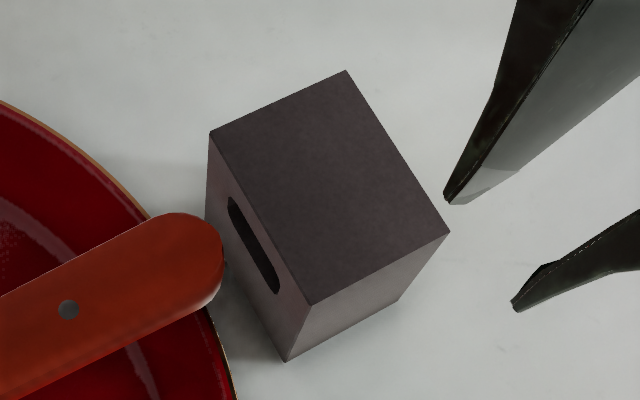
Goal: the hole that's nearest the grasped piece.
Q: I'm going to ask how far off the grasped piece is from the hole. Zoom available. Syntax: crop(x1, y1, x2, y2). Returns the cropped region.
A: crop(0, 30, 370, 400)
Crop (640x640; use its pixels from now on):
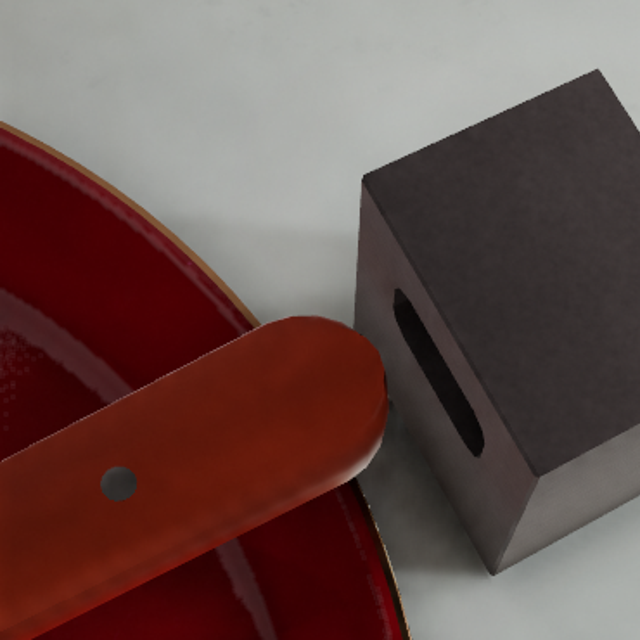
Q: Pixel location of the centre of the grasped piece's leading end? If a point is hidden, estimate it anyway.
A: x=376, y=366
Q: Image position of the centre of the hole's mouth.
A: x=437, y=373
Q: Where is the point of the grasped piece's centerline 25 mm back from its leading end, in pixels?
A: x=232, y=440
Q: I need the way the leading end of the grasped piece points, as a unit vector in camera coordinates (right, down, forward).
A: [0.85, -0.44, 0.30]
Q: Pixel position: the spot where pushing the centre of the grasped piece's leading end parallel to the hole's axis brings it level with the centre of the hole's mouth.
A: x=426, y=342
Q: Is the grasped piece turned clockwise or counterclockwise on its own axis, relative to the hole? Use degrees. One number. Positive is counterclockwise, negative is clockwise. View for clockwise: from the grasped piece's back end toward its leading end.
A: -2
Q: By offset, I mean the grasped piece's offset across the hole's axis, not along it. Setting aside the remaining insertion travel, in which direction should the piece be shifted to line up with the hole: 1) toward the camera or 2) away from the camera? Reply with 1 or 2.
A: 2
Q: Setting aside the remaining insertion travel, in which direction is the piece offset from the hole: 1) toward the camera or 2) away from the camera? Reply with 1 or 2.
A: 1
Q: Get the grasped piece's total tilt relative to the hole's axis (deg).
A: 1°
